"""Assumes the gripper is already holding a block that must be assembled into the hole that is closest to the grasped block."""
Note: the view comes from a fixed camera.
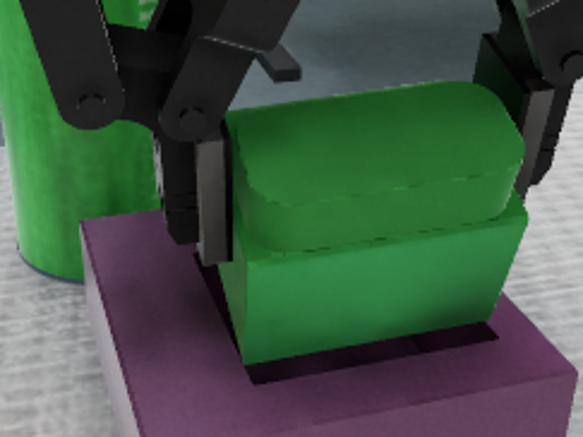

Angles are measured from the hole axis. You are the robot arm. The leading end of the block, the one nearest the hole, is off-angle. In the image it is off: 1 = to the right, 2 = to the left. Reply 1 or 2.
2

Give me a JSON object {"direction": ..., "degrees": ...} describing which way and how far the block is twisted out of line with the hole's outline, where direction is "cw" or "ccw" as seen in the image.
{"direction": "cw", "degrees": 3}

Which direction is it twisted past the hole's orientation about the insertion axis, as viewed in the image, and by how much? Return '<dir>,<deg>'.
clockwise,3

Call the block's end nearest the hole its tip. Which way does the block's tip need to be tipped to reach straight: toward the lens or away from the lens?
Toward the lens, by 21°.

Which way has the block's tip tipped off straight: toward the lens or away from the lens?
Away from the lens, by 21°.

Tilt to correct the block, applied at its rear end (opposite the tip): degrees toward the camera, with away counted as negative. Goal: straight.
-21°
